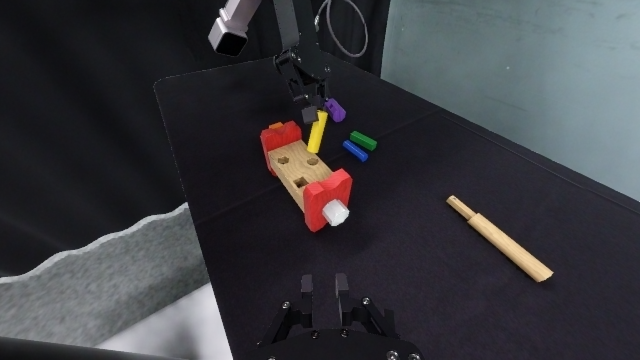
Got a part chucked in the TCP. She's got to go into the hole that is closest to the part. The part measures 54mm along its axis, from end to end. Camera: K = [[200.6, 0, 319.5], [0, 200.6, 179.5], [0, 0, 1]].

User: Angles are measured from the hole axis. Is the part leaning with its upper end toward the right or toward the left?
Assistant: Its upper end is leaning toward the right.

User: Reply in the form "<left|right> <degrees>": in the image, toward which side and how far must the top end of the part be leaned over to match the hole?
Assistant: left 14

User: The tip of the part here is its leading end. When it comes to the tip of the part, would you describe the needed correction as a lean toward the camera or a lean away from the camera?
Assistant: Away
